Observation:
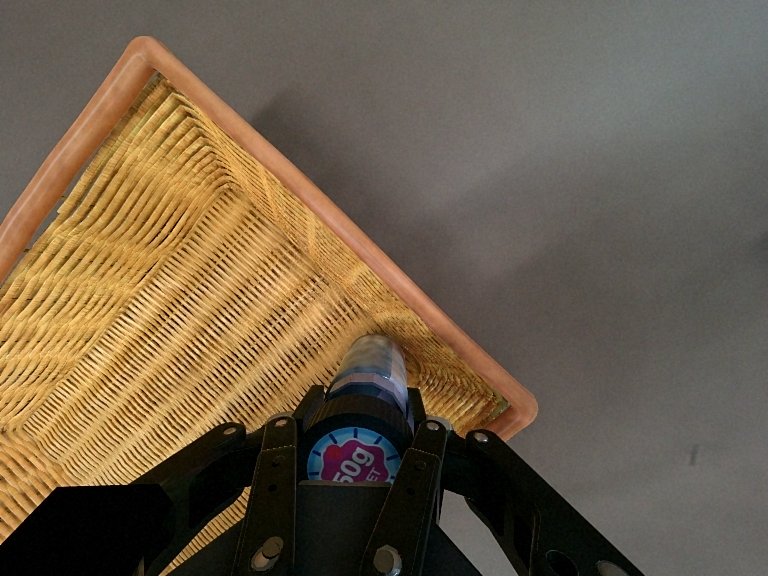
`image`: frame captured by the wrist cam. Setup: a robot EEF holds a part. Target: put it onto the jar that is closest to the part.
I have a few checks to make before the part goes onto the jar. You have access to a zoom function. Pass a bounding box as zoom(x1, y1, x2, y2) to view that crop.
zoom(260, 330, 450, 520)
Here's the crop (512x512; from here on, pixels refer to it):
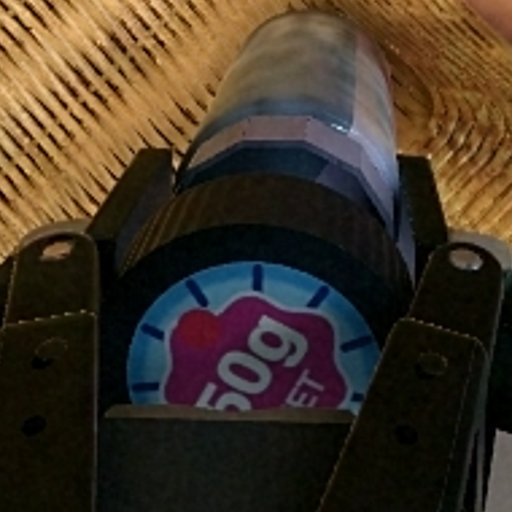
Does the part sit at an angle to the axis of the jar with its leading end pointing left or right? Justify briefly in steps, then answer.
Leading end at [265, 310]
10 mm back along its center line: [257, 359]
If it were straight, that would be at [255, 358]
The difference has a component of 2.2 px right
At about 6.36 px/mm, that's 2.2 / 6.36 = 0.3 mm
Its tail end leans asin(0.3 / 10) = 2° that way, so its leading end points left
Final answer: Left
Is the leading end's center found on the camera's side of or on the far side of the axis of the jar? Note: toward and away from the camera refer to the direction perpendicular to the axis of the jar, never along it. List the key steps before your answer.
Leading end at [265, 310], jar at [277, 250]
Gap along the axis ≈ 12.2 mm
Pushed straight on, it lands at [275, 262]
Its miss has a component of 11.9 px away from the camera
Scale that way ≈ 4.83 px/mm
Offset = 11.9 / 4.83 = 2.5 mm
Final answer: Far side
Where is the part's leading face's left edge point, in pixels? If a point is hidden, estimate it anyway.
[117, 280]
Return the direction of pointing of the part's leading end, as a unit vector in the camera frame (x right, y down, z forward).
[0.02, -0.14, 0.99]
